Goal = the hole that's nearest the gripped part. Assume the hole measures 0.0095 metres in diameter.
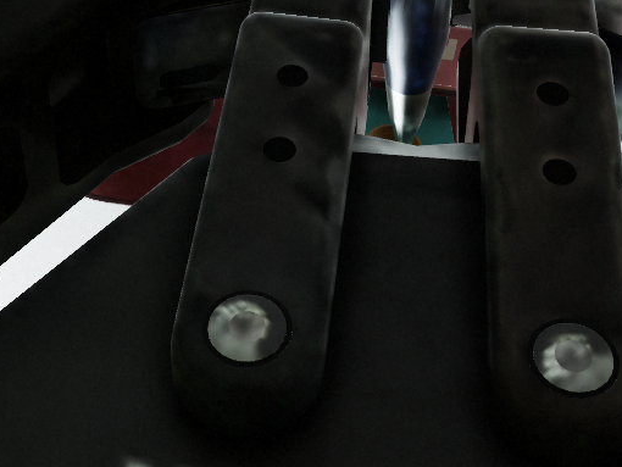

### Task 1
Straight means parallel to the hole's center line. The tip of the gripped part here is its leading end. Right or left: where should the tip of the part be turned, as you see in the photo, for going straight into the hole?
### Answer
left
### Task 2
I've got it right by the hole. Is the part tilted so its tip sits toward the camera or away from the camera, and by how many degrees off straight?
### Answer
Tip toward the camera, 5°
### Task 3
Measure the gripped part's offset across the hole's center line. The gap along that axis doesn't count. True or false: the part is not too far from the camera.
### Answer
True
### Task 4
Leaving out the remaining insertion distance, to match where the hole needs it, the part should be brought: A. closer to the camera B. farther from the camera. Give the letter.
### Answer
B
